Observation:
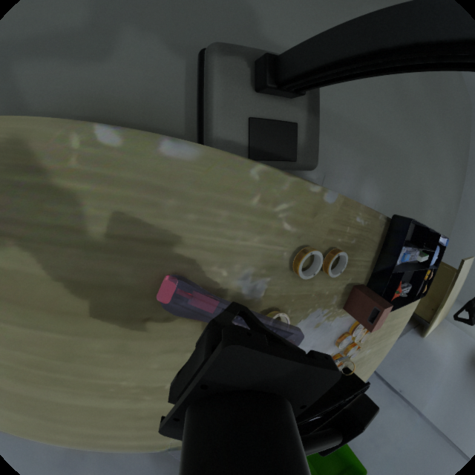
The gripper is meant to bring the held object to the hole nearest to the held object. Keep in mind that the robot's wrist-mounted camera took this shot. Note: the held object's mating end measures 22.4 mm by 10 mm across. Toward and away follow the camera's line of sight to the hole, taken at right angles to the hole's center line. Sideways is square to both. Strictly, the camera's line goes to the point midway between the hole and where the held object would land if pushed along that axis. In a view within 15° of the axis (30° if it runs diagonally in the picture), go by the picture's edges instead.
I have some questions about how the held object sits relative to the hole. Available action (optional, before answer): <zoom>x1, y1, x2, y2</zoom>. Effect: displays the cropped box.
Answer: <zoom>200, 240, 430, 470</zoom>
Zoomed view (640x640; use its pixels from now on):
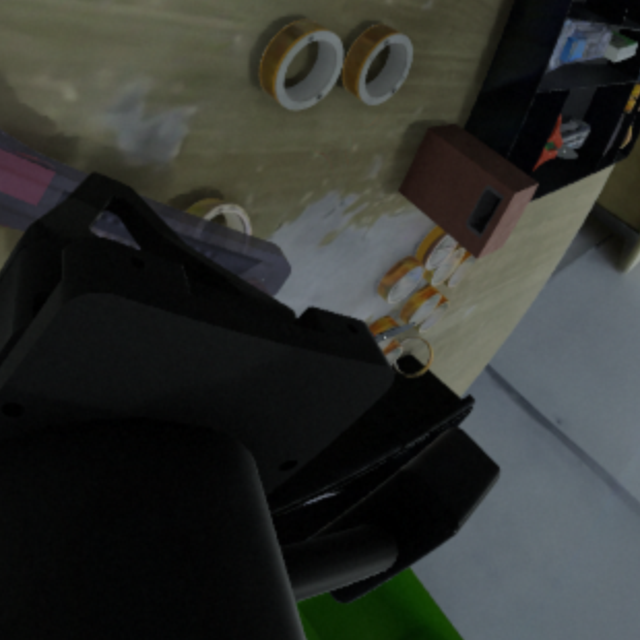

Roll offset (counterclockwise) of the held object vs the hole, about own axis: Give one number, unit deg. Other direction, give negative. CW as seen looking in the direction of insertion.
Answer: +3

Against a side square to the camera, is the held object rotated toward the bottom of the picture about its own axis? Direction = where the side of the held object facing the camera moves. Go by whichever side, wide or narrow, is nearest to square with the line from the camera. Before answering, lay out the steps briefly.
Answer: Across its leading end, its midline runs from (267, 291) to (289, 263)
Square to the camera, that would run from (272, 296) to (284, 259)
So it's rolled about 30° toward the bottom of the picture
Answer: yes

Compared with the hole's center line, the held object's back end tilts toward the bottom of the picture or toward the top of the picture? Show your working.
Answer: Leading end at (278, 277)
50 mm back along its center line: (163, 241)
If it were straight, that would be at (161, 304)
The difference has a component of 61.7 px toward the top of the picture
At about 2.94 px/mm, that's 61.7 / 2.94 = 21.0 mm
Its back end leans asin(21.0 / 50) = 25° that way, so its leading end points toward the bottom of the picture
Answer: up

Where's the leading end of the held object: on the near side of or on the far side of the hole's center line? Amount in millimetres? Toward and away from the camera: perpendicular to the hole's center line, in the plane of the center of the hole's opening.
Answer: near side, 0.2 mm

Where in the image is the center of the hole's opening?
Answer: (483, 211)

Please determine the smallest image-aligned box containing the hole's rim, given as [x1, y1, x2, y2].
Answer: [467, 188, 500, 234]

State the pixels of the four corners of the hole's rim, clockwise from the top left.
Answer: (486, 188), (500, 199), (480, 234), (467, 223)

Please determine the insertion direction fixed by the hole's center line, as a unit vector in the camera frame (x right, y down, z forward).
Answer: [0.90, 0.06, 0.42]

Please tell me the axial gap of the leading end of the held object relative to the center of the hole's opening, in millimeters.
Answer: 148.4 mm

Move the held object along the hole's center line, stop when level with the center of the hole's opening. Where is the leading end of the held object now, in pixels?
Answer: (484, 211)
